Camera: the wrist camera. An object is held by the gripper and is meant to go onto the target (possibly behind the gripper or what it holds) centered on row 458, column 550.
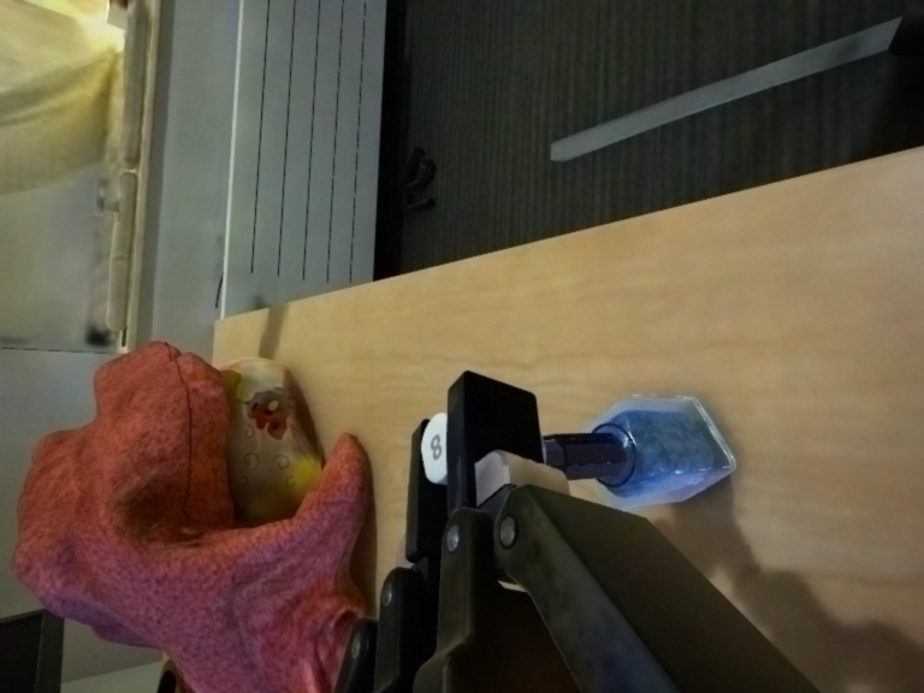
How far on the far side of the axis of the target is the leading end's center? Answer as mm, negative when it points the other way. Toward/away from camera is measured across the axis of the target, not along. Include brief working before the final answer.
Leading end at (525, 456), target at (550, 458)
Gap along the axis ≈ 7.9 mm
Pushed straight on, it lands at (546, 455)
Its miss has a component of 3.9 px further from the camera
Scale that way ≈ 2.53 px/mm
Offset = 3.9 / 2.53 = 1.5 mm
=> +1.5
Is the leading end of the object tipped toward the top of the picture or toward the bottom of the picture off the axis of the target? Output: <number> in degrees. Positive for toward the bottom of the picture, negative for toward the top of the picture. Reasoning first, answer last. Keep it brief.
Leading end at (525, 456)
20 mm back along its center line: (462, 449)
If it were straight, that would be at (464, 460)
The difference has a component of 10.5 px toward the top of the picture
At about 4.07 px/mm, that's 10.5 / 4.07 = 2.6 mm
Its back end leans asin(2.6 / 20) = 7° that way, so its leading end points toward the bottom of the picture
=> +7
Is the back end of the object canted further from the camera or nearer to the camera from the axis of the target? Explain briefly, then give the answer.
Leading end at (525, 456)
20 mm back along its center line: (462, 449)
If it were straight, that would be at (464, 460)
The difference has a component of 2.5 px further from the camera
At about 2.32 px/mm, that's 2.5 / 2.32 = 1.1 mm
Its back end leans asin(1.1 / 20) = 3° that way, so its leading end points nearer to the camera
=> further
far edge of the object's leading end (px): (505, 458)
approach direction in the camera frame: [0.81, 0.07, 0.58]
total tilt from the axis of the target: 8 degrees
